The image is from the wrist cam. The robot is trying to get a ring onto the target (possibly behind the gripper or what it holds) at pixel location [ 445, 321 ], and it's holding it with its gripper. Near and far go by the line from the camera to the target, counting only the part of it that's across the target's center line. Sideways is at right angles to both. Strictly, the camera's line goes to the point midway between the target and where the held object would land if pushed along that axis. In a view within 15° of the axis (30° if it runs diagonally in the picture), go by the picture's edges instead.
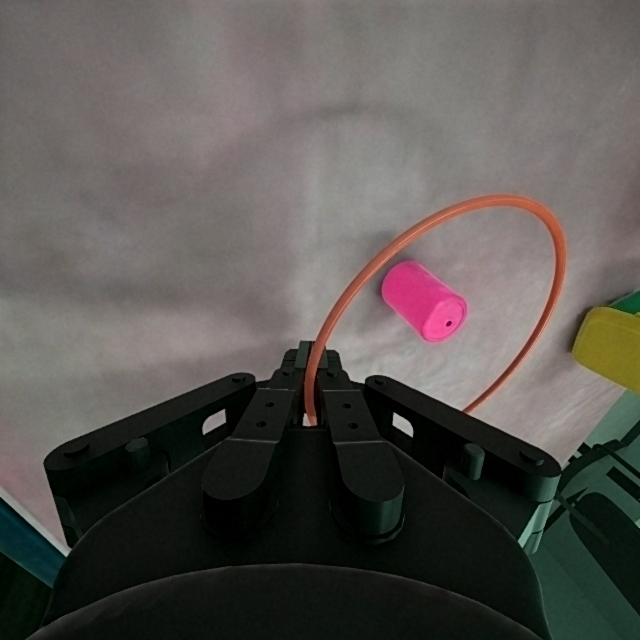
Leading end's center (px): (441, 351)
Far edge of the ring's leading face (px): (490, 388)
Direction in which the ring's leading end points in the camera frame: [-0.37, -0.51, 0.78]
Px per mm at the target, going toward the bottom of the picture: 2.0
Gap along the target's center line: 9.5 mm
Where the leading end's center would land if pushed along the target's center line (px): (429, 341)
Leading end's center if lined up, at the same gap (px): (458, 331)
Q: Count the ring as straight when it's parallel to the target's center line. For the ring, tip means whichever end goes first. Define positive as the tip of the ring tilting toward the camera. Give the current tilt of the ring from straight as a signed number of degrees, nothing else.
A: 3
